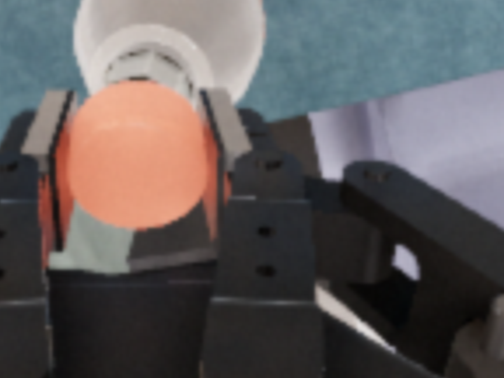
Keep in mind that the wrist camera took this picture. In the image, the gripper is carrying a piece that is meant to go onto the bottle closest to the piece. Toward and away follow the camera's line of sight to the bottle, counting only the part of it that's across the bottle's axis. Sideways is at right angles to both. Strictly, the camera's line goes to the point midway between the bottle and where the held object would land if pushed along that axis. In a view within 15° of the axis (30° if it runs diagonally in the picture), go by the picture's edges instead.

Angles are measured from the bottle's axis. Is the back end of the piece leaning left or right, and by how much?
Right, 12.5°
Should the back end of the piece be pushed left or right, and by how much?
Left, 12.5°
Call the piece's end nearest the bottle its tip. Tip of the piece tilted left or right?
Left
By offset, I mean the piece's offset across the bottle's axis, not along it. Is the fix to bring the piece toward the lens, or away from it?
Toward the lens, 1.5 mm.
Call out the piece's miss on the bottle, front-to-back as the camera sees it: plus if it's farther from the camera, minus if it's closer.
+1.5 mm
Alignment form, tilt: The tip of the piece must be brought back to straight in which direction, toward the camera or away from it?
The tip must be brought back 8.0° away from the camera.
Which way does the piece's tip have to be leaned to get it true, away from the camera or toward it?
Away
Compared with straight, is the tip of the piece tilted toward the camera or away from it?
The tip is tilted 8.0° toward the camera.
